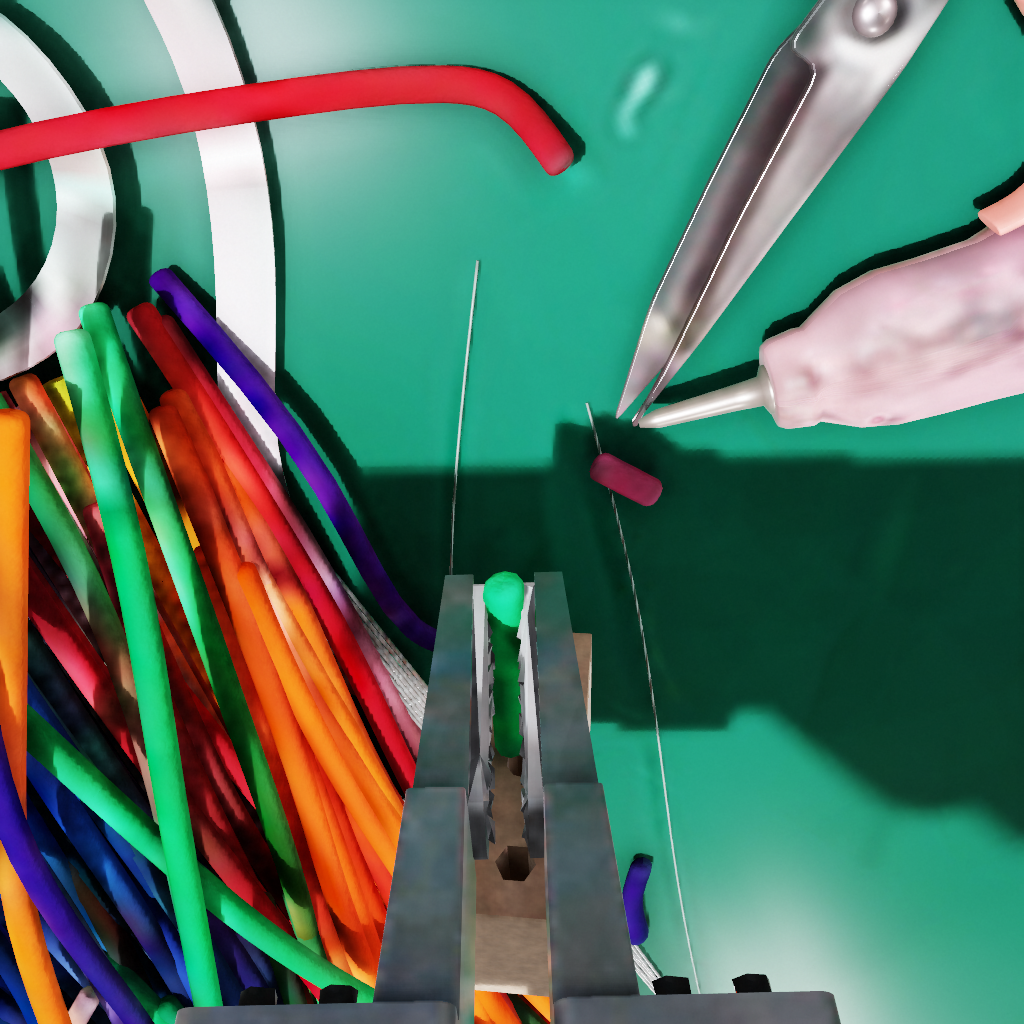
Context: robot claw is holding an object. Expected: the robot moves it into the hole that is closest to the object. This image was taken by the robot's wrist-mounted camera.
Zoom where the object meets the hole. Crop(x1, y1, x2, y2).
crop(440, 620, 620, 800)
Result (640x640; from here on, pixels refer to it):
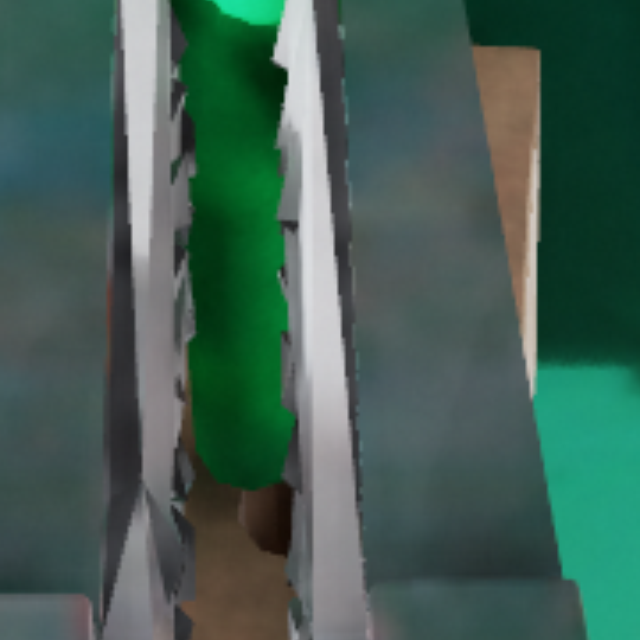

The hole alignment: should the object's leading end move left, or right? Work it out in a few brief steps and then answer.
Leading end at (257, 450), hole at (307, 498)
Gap along the axis ≈ 1.1 mm
Pushed straight in, it lands at (258, 462)
Its miss has a component of 46.6 px left
Scale that way ≈ 19.21 px/mm
Offset = 46.6 / 19.21 = 2.4 mm
=> Right

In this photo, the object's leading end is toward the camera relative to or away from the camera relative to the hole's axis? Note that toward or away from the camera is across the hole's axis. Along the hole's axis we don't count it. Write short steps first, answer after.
Leading end at (257, 450), hole at (307, 498)
Gap along the axis ≈ 1.1 mm
Pushed straight in, it lands at (258, 462)
Its miss has a component of 39.4 px away from the camera
Scale that way ≈ 16.7 px/mm
Offset = 39.4 / 16.7 = 2.4 mm
=> Away

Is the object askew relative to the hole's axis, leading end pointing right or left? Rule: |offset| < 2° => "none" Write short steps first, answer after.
Leading end at (257, 450)
30 mm back along its center line: (237, 85)
If it were straight, that would be at (226, 81)
The difference has a component of 10.2 px right
At about 21.79 px/mm, that's 10.2 / 21.79 = 0.5 mm
Its tail end leans asin(0.5 / 30) = 1° that way, so its leading end points left
=> none

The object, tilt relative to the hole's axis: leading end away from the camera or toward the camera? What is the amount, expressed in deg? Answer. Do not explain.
0°

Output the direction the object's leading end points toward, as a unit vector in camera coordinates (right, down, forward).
[0.03, 0.73, 0.68]

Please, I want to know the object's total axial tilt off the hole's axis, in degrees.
1°
